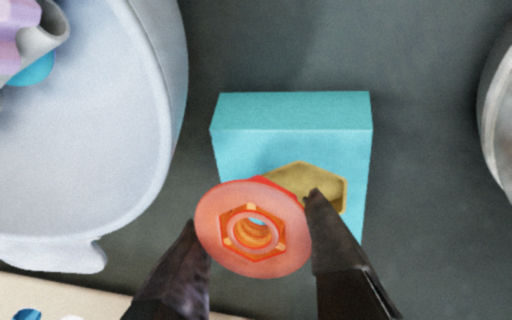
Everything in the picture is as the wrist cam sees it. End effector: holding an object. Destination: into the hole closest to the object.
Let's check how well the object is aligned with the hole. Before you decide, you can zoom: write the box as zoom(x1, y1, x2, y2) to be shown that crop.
zoom(130, 0, 440, 310)
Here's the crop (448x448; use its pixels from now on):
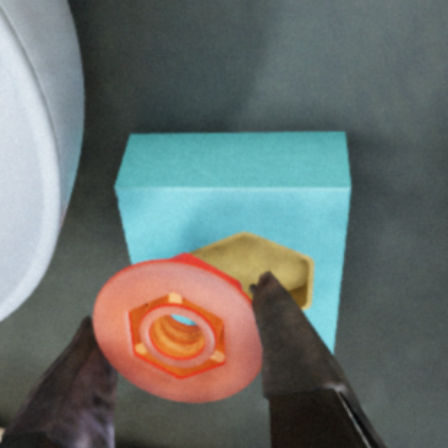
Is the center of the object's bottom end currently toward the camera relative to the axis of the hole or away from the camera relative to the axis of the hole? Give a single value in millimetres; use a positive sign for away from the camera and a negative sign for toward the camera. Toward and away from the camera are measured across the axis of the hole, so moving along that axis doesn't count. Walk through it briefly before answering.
Leading end at (189, 303), hole at (247, 282)
Gap along the axis ≈ 17.5 mm
Pushed straight in, it lands at (197, 247)
Its miss has a component of 30.1 px toward the camera
Scale that way ≈ 2.74 px/mm
Offset = 30.1 / 2.74 = 11.0 mm
Answer: -11.0
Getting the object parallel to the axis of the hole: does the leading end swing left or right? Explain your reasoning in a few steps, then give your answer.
Leading end at (189, 303)
10 mm back along its center line: (179, 331)
If it were straight, that would be at (184, 340)
The difference has a component of 5.4 px left
At about 4.75 px/mm, that's 5.4 / 4.75 = 1.1 mm
Its rear end leans asin(1.1 / 10) = 6° that way, so its leading end points right
Answer: left
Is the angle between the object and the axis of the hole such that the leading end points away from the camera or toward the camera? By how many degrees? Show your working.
Leading end at (189, 303)
10 mm back along its center line: (179, 331)
If it were straight, that would be at (184, 340)
The difference has a component of 6.6 px toward the camera
At about 2.84 px/mm, that's 6.6 / 2.84 = 2.3 mm
Its rear end leans asin(2.3 / 10) = 13° that way, so its leading end points away from the camera
Answer: 13° away
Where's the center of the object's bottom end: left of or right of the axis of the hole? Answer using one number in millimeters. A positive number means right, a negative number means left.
-13.1
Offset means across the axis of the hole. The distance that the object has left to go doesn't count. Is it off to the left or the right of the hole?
left
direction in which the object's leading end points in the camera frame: [0.22, -0.50, 0.84]
